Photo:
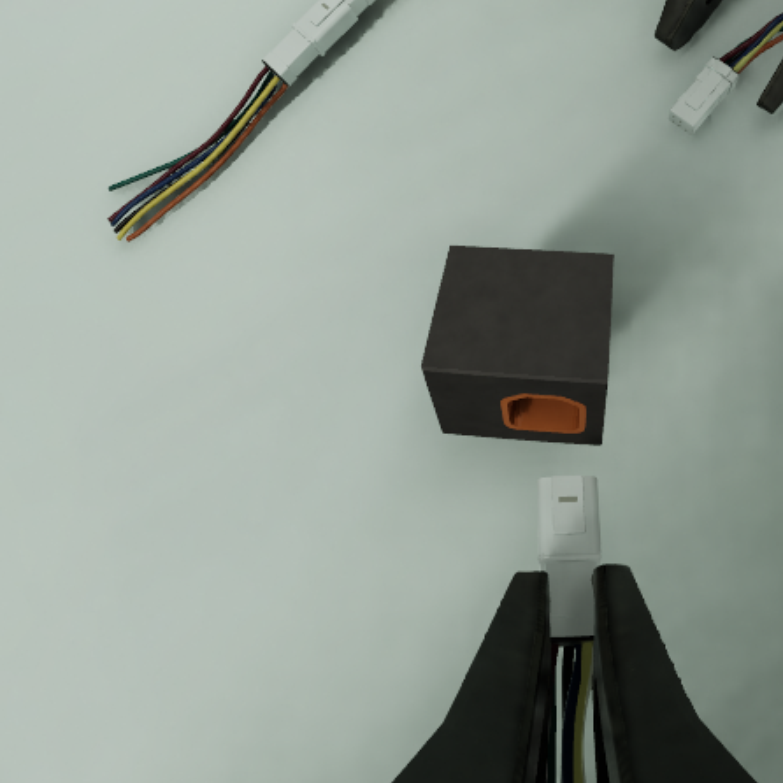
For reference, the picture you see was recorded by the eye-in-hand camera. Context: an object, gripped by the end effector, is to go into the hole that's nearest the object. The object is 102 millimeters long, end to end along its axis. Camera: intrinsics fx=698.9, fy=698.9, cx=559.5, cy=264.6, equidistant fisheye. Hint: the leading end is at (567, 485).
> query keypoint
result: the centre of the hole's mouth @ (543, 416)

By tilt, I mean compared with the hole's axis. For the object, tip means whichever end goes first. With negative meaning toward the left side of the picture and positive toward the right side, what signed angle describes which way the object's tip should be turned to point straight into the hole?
+6.2°
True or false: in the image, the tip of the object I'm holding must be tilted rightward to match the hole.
True
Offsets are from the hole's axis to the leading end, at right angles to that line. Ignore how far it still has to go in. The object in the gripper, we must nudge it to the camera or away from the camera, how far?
To the camera, 6 mm.
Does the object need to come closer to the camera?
Yes.
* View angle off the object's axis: 68.1°
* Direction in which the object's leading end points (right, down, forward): [-0.03, -0.77, 0.64]
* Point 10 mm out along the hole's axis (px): (537, 471)
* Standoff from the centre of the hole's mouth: 10 mm
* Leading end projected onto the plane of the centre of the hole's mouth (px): (571, 434)
